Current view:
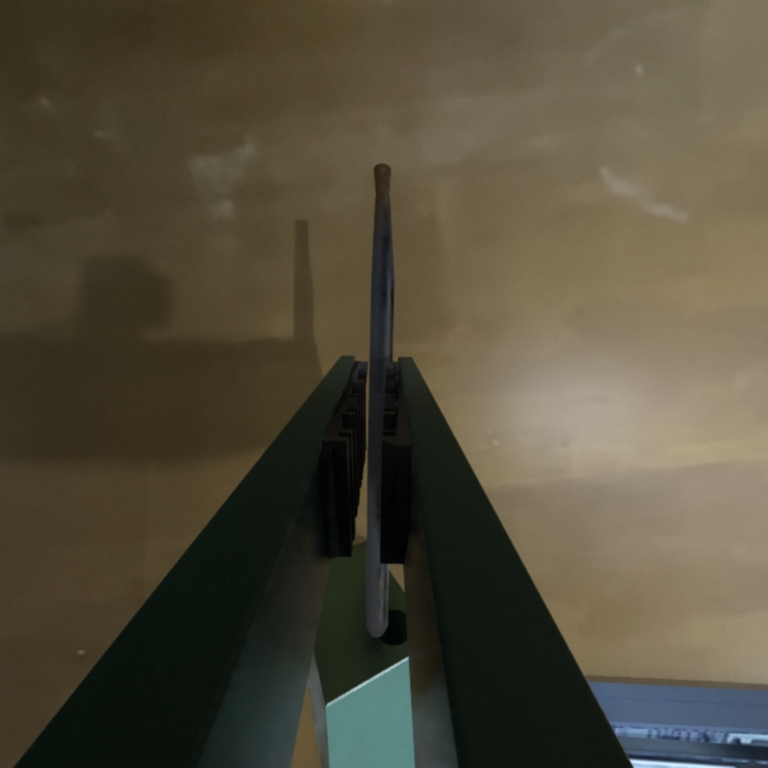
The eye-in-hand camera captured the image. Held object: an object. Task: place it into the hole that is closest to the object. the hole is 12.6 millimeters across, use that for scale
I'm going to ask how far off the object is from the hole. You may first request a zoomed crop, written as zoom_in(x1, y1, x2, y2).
zoom_in(280, 530, 470, 720)
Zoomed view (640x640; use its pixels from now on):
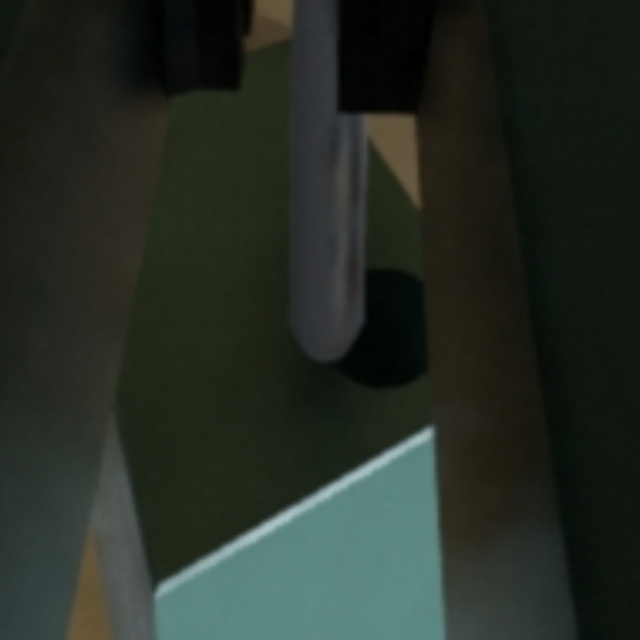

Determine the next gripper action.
Tilt the object's tail end 3.2° to the left, pivoting on its leading end. Shift the object 6 mm to the right and 2 mm away from the viewer. Then slide it straight in.

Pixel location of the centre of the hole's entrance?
(383, 324)

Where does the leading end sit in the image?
(325, 335)

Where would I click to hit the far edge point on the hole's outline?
(379, 267)

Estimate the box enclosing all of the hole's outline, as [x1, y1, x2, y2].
[320, 268, 446, 388]

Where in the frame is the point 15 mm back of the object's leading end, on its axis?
(327, 189)

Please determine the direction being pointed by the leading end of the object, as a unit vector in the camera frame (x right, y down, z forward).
[-0.01, 1.00, 0.07]

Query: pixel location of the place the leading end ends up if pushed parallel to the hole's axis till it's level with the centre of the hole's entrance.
(326, 352)
